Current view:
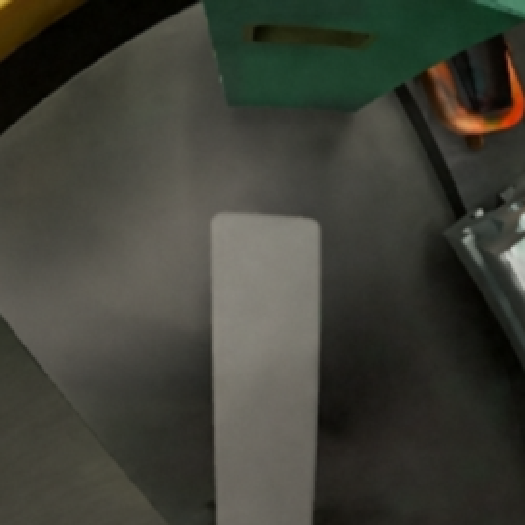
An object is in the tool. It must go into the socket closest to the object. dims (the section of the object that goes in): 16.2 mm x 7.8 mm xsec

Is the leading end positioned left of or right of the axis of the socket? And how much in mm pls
Left, 6.8 mm

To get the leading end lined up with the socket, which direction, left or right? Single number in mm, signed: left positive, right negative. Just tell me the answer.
-6.8

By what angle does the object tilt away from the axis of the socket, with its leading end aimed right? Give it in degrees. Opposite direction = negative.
-1

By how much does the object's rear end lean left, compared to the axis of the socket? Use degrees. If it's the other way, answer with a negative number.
-1

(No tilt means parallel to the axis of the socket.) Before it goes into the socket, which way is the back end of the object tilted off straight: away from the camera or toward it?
The back end is tilted 15° toward the camera.

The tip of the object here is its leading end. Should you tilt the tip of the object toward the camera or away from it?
toward

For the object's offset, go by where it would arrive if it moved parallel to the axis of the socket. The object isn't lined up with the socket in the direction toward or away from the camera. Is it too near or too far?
Too near

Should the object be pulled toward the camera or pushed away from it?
pushed

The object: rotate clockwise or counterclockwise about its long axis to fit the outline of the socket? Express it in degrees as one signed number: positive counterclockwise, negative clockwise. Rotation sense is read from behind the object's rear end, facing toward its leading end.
-2
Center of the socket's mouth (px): [309, 36]
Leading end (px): [264, 214]
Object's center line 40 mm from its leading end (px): [262, 464]
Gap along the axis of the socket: 32.0 mm
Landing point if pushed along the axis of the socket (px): [263, 21]
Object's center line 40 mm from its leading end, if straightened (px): [261, 440]
